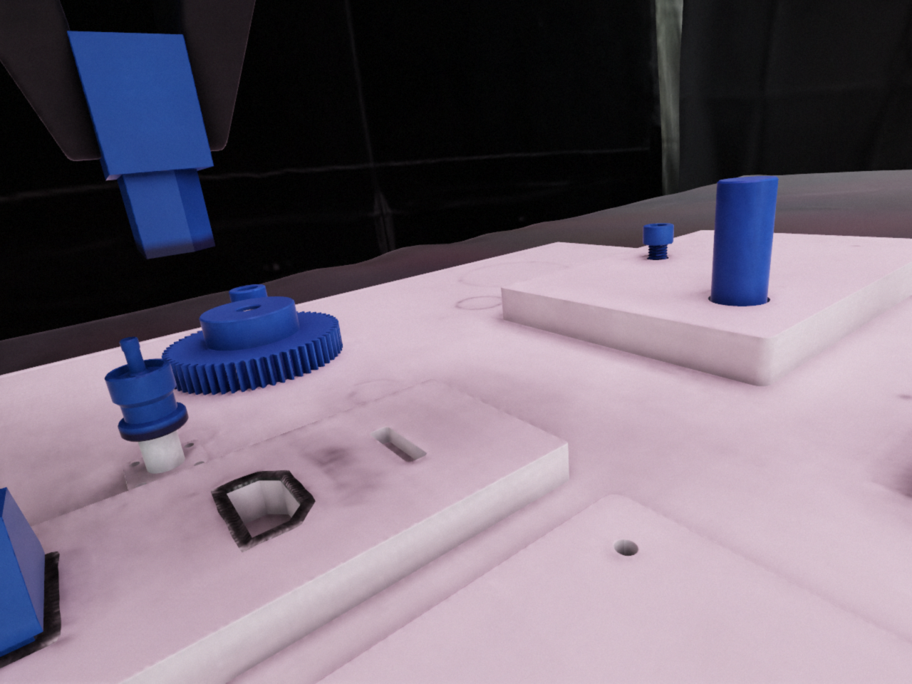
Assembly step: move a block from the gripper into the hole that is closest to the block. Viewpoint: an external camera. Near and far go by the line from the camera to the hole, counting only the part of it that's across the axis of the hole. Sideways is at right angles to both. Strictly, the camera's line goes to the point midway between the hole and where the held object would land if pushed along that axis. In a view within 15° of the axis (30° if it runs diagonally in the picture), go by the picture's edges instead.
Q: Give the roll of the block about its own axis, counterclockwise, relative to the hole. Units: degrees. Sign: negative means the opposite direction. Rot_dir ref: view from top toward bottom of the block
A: -4
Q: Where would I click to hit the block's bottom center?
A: x=175, y=248
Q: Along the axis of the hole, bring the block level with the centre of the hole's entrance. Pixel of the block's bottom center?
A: x=249, y=521
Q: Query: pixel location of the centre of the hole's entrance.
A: x=264, y=501
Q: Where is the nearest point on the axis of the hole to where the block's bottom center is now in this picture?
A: x=197, y=242
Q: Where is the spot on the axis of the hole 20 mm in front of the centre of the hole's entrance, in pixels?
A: x=238, y=402
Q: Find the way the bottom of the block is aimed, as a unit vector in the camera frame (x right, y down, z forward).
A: [0.10, 0.94, 0.32]
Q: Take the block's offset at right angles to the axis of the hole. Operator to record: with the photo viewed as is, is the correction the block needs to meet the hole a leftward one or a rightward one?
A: Rightward
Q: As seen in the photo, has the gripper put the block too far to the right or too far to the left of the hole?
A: It has put it too far to the left.
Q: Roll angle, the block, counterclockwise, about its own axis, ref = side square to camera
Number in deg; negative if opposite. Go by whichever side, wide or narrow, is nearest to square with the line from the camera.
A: 5
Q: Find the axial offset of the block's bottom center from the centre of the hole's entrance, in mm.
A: 47 mm
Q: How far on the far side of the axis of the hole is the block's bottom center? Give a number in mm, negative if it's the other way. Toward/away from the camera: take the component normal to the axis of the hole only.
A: -5
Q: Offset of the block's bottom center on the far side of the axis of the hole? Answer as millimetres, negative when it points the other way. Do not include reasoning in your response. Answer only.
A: -5
